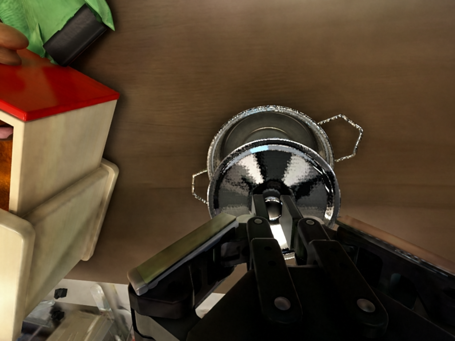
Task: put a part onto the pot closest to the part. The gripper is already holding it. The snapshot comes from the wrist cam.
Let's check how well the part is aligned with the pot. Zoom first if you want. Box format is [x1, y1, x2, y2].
[90, 10, 370, 290]
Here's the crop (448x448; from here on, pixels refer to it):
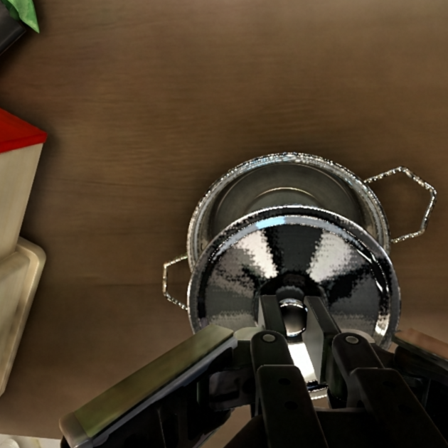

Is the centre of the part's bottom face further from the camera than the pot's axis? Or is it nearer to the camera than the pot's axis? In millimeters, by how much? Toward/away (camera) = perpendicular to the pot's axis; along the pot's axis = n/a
Further, 18.8 mm

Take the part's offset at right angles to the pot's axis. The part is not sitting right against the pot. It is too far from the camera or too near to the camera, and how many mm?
Too far from the camera, by 18.8 mm.

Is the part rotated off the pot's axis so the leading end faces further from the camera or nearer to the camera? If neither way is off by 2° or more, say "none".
Further

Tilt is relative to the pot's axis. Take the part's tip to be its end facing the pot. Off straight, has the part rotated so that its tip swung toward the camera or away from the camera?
Away from the camera
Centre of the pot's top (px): [284, 254]
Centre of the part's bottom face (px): [289, 307]
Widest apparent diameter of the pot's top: 204 px
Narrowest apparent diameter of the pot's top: 183 px
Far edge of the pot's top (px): [287, 337]
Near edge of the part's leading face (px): [286, 203]
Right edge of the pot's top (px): [391, 251]
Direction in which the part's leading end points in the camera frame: [0.14, -0.26, 0.95]
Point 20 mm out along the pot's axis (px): [284, 273]
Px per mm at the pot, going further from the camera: 1.8
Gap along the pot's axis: 19.1 mm
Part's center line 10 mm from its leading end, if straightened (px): [290, 319]
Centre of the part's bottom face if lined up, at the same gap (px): [284, 272]
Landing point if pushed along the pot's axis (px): [288, 287]
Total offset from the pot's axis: 18.9 mm
